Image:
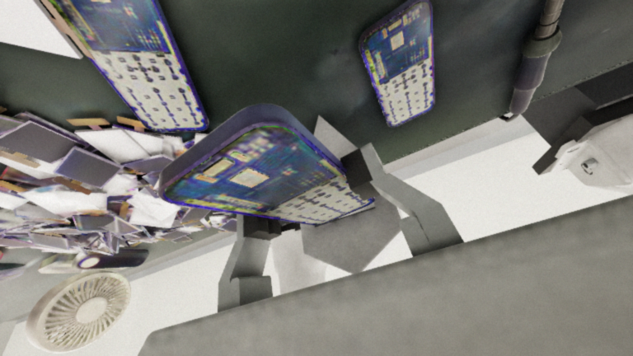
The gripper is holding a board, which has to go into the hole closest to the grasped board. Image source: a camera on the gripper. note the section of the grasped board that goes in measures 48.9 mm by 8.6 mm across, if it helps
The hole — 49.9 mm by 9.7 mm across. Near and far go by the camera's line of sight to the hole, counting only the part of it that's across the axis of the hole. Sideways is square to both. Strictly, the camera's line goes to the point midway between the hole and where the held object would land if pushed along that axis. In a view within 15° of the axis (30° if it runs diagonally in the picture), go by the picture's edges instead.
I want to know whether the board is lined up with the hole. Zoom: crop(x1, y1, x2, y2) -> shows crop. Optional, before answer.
crop(100, 0, 430, 330)
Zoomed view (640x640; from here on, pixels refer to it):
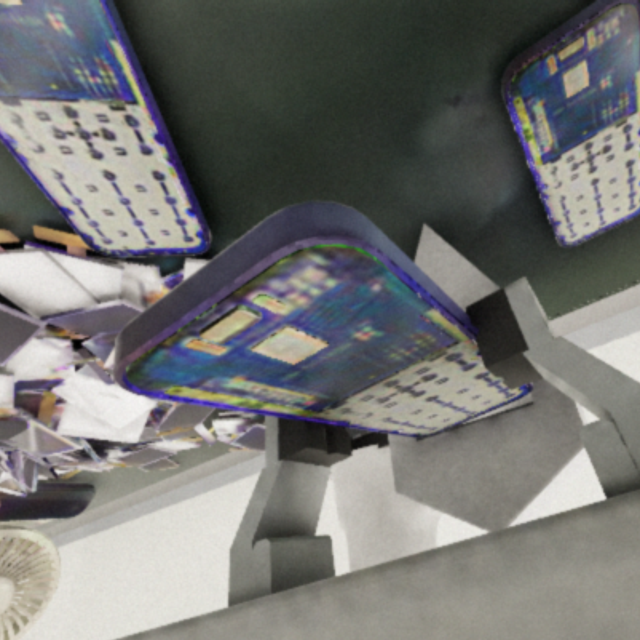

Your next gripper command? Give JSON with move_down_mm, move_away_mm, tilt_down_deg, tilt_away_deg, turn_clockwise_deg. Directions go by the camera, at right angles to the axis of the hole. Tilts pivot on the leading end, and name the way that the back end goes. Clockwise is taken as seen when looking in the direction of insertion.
{"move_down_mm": 3.0, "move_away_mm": 2.5, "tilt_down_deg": -3, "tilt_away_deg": 3, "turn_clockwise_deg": 5}

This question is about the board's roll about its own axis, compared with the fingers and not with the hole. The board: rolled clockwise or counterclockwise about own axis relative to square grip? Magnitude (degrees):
1° counterclockwise
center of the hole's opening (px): (468, 412)
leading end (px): (476, 407)
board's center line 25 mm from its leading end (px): (450, 396)
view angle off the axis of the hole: 25°
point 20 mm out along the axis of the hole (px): (447, 400)
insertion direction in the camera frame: [0.48, 0.35, 0.81]
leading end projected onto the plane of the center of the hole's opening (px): (477, 408)
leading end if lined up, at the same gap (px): (467, 411)
